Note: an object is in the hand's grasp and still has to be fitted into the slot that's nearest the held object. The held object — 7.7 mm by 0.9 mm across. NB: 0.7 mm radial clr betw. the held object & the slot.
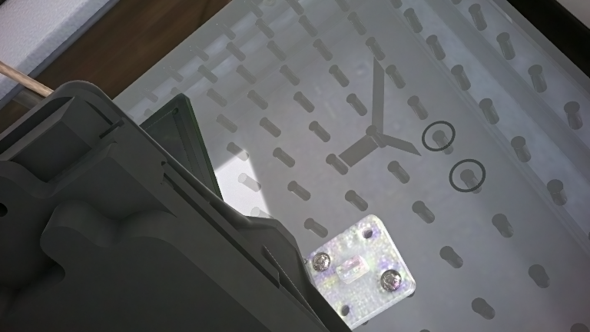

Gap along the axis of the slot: 32.2 mm
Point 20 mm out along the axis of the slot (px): [327, 254]
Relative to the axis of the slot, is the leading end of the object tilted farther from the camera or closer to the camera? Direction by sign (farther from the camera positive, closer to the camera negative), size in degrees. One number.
-1
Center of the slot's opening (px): [349, 267]
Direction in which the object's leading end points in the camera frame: [0.52, 0.42, 0.74]
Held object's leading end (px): [303, 264]
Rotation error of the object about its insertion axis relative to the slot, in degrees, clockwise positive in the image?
+16
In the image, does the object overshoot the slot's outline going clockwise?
Yes.
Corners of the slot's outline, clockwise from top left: [339, 271], [357, 259], [359, 263], [341, 275]
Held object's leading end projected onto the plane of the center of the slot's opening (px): [340, 284]
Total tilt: 2°
